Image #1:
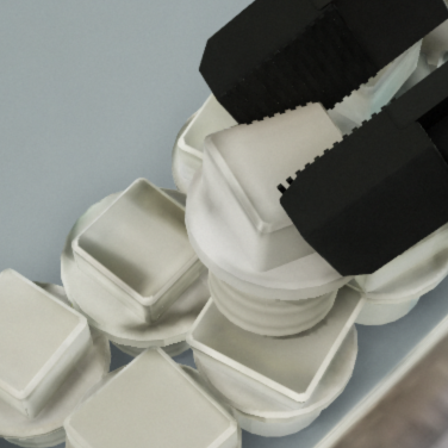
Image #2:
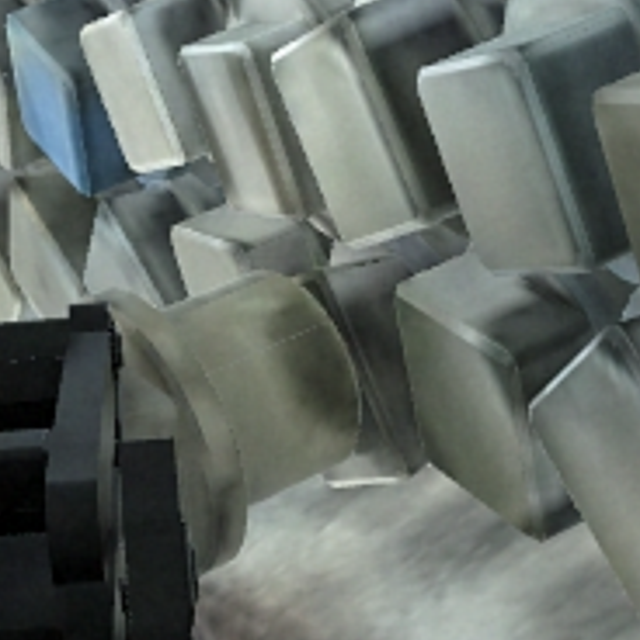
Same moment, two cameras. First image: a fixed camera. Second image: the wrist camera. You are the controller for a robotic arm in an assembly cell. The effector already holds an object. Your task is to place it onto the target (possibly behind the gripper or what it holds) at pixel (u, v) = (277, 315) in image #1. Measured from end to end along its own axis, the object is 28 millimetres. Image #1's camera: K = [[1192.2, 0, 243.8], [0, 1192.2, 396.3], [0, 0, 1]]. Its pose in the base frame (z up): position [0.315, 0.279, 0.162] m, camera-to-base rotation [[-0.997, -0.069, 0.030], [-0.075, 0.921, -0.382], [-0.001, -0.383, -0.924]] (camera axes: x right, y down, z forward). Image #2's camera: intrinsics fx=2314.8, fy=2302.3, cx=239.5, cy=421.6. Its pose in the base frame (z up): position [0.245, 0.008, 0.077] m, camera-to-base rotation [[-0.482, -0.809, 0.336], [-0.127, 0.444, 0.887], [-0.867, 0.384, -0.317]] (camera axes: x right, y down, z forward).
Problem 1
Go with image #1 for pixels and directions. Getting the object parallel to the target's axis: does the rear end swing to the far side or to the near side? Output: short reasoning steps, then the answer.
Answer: If it were straight, the object would be seen about 28° from end-on
It's seen about 35° from end-on
Its rear end leans 35 - 28 = 7° to the far side, so its leading end points to the near side
=> Near side
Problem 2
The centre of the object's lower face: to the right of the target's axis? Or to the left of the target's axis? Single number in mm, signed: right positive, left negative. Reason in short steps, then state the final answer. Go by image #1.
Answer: Leading end at (272, 284), target at (277, 315)
Gap along the axis ≈ 1.9 mm
Pushed straight on, it lands at (272, 290)
Its miss has a component of 6.2 px left
Scale that way ≈ 6.6 px/mm
Offset = 6.2 / 6.6 = 0.9 mm
=> -0.9
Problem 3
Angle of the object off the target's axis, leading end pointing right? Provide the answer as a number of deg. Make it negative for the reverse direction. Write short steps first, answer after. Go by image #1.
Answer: Leading end at (272, 284)
20 mm back along its center line: (285, 201)
If it were straight, that would be at (275, 215)
The difference has a component of 9.0 px right
At about 7.37 px/mm, that's 9.0 / 7.37 = 1.2 mm
Its rear end leans asin(1.2 / 20) = 3° that way, so its leading end points left
=> -3
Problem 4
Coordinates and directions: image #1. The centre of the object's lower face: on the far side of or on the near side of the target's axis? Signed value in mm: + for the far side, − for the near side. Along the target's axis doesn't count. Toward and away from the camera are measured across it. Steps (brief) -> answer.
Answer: Image #1: leading end at (272, 284), target at (277, 315)
Image #2: leading end at (303, 364), target at (319, 385)
Let g be the gap along the axis, d the offset away from image #1's camera, and s the offset to the right in image #1
s ≈ -0.9 mm
In image #1 it looks 4.5 mm out along the axis: 0.45 g + 0.9 d + 0.01 s = 4.5
In image #2 it looks 0.6 mm out along the axis: 0.94 g - 0.33 d - 0.13 s = 0.6
Solving: g = 1.9 mm, d = 4.0 mm
=> 4.0
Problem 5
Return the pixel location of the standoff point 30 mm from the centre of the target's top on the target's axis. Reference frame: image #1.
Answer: (282, 210)
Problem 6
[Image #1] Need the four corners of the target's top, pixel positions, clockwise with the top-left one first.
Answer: (250, 232), (371, 291), (305, 403), (181, 339)
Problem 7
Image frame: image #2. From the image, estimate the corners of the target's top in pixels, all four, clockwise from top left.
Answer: (240, 294), (316, 268), (405, 484), (322, 491)
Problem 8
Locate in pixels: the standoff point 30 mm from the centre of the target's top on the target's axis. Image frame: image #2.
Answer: (33, 511)
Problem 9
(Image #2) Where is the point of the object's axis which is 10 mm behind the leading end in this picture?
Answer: (214, 404)
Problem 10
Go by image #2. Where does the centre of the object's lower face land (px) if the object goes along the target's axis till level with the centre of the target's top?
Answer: (320, 356)
